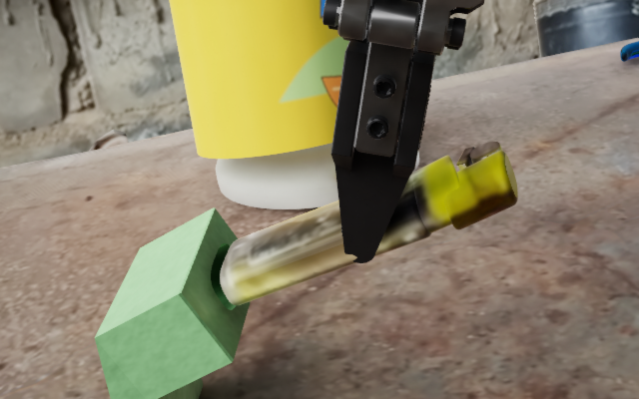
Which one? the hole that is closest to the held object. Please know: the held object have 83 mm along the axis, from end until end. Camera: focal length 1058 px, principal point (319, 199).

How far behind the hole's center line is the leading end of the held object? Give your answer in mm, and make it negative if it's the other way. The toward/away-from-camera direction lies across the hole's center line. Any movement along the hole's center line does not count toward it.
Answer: -2.1
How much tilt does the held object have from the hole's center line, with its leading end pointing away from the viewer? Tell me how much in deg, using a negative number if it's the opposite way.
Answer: -1
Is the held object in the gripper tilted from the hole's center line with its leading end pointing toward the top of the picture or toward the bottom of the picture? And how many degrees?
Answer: 6° up
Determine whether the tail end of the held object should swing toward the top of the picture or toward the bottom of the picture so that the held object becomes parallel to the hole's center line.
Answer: up
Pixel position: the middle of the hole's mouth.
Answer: (227, 275)
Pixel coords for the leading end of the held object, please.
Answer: (232, 273)
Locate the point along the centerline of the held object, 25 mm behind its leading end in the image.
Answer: (311, 243)
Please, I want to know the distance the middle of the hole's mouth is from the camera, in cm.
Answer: 30.0 cm
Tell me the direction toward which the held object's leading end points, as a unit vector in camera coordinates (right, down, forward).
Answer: [-0.88, 0.35, 0.30]
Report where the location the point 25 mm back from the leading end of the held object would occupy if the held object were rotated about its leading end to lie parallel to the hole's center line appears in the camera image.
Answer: (307, 234)
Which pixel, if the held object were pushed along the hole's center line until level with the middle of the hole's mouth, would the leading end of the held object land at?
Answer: (225, 277)
